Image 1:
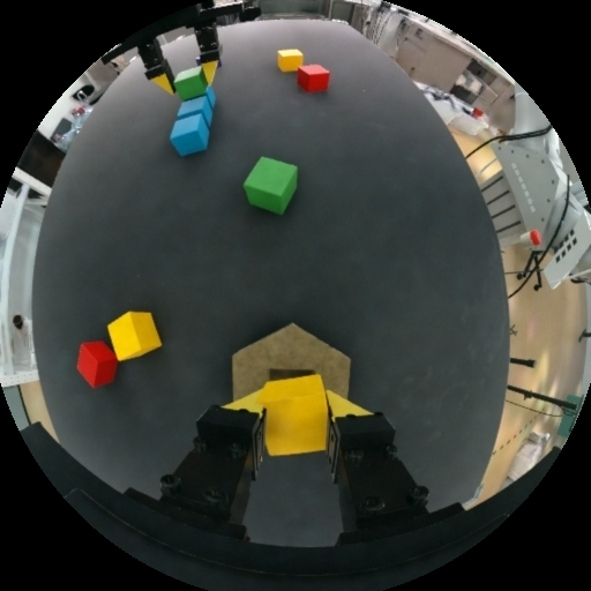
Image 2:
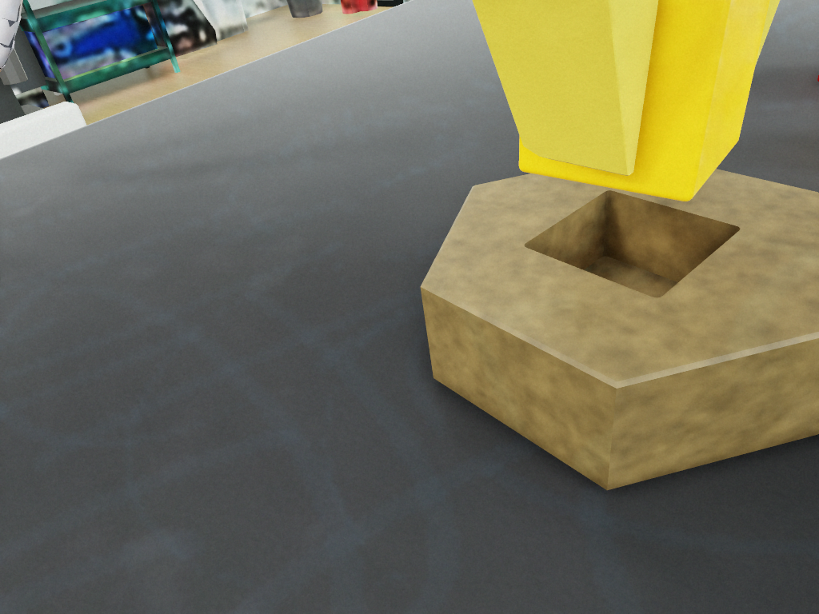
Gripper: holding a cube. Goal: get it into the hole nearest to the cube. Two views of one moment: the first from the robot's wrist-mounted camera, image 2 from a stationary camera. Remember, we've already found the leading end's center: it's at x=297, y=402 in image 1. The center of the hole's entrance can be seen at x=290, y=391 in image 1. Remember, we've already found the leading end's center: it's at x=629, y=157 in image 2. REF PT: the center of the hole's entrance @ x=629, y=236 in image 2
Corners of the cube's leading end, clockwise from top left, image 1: x=266, y=381, x=319, y=373, x=327, y=420, x=276, y=427
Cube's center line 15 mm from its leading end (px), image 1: x=296, y=413
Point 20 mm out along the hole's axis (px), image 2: x=638, y=143
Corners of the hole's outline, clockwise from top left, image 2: x=521, y=245, x=608, y=189, x=742, y=227, x=658, y=299
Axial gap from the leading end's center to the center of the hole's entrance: 19 mm
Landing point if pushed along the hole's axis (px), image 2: x=621, y=245
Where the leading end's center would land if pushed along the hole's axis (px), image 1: x=296, y=391

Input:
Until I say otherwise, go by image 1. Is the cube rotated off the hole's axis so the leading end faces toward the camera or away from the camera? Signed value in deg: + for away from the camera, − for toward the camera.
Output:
1

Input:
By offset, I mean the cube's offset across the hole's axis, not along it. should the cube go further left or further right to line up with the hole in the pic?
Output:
further left

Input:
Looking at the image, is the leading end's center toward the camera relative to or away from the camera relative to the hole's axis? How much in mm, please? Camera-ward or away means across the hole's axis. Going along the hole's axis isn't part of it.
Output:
0 mm

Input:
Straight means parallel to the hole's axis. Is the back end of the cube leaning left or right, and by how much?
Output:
Left, 4°

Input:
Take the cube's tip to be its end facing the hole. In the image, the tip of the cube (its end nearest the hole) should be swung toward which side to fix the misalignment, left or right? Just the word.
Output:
left

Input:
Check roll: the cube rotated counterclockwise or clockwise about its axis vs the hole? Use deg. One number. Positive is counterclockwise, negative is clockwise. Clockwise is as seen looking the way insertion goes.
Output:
12

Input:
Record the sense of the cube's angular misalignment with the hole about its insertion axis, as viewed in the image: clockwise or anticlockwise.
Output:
anticlockwise

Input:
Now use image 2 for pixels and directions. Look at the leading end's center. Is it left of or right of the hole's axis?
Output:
Left

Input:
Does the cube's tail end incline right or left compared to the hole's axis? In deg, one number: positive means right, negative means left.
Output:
2

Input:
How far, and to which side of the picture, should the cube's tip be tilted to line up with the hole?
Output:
2° to the right
